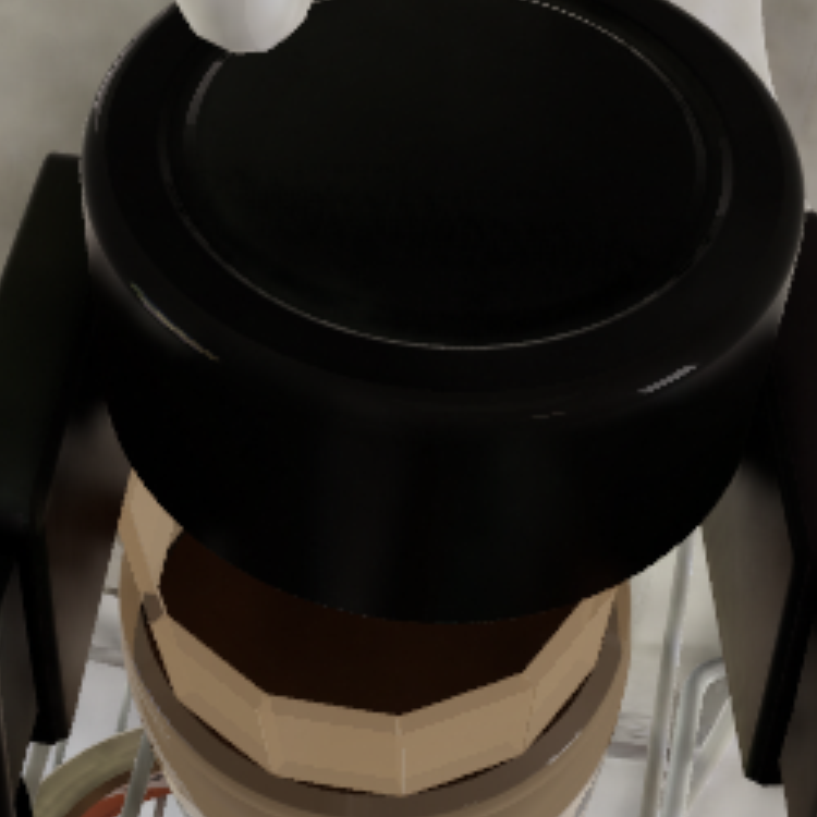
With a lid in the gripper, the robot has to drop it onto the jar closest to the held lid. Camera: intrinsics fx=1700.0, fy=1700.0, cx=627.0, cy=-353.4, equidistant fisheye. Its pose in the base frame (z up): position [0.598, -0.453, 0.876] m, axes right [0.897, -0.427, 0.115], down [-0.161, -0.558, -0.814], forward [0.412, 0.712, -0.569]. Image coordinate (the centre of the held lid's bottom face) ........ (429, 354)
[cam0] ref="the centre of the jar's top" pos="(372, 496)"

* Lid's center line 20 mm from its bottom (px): (446, 138)
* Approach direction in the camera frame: [-0.12, 0.81, 0.57]
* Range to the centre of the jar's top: 13.0 cm
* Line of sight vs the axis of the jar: 26°
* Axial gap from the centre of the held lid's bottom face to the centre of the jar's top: 15.9 mm
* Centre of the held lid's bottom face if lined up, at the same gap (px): (371, 393)
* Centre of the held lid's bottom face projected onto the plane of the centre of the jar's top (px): (424, 460)
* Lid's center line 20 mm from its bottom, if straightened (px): (439, 181)
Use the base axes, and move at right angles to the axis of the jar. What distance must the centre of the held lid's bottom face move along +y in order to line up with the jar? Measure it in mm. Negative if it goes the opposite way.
-1.6
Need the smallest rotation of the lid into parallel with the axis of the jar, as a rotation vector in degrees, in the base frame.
[9, -5, 0]
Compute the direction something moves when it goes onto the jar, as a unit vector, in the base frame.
[0.00, 0.00, -1.00]
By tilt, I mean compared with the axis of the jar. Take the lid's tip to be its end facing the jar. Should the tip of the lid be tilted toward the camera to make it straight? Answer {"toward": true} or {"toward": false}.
{"toward": false}
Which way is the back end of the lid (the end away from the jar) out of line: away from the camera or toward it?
Away from the camera
